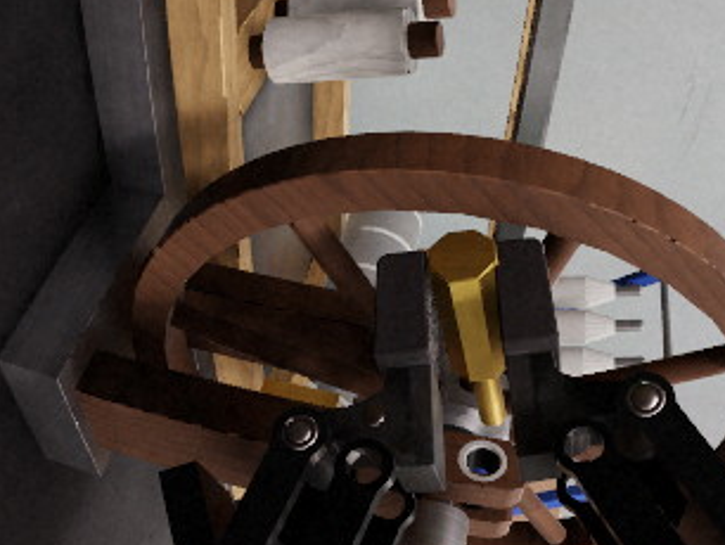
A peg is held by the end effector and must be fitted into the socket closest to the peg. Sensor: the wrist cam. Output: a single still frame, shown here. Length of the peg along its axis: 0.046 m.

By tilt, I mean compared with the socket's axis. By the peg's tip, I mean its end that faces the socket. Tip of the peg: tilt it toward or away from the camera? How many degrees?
Toward, 5°
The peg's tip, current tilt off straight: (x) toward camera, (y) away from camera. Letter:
y
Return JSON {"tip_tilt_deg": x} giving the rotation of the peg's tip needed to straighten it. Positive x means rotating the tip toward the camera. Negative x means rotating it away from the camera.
{"tip_tilt_deg": 5}
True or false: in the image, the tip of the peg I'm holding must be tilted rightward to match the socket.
False
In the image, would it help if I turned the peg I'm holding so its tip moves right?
No
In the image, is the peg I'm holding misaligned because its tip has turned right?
Yes
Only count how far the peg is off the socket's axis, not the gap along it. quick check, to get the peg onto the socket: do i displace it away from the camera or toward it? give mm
toward the camera, 7.6 mm
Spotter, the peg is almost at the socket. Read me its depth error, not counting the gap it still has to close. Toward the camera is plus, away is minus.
-7.6 mm
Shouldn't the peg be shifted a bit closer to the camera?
Yes
